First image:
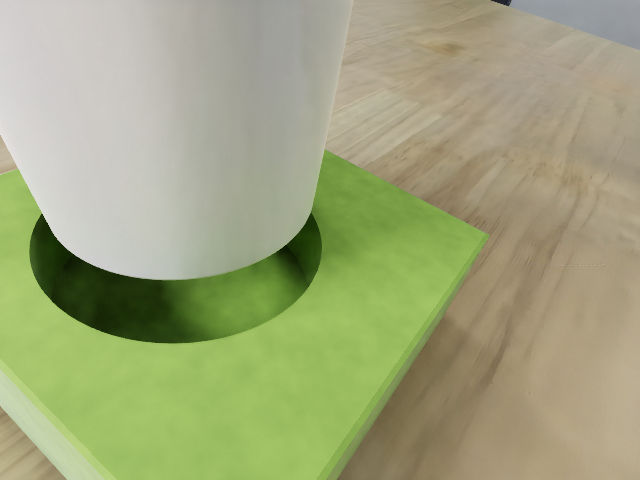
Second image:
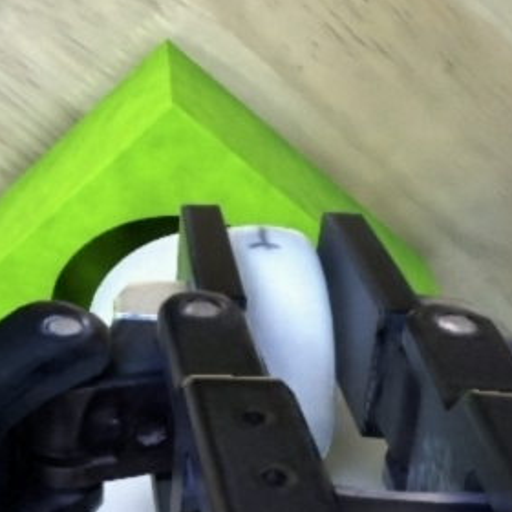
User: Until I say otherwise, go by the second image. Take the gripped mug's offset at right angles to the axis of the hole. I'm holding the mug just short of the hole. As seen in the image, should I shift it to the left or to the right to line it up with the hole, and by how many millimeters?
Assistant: To the left, 9 mm
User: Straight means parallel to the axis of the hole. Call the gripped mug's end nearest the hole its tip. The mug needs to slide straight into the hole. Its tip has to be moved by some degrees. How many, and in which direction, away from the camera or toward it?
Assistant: 5 degrees, toward the camera.
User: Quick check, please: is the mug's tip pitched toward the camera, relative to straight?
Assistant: No
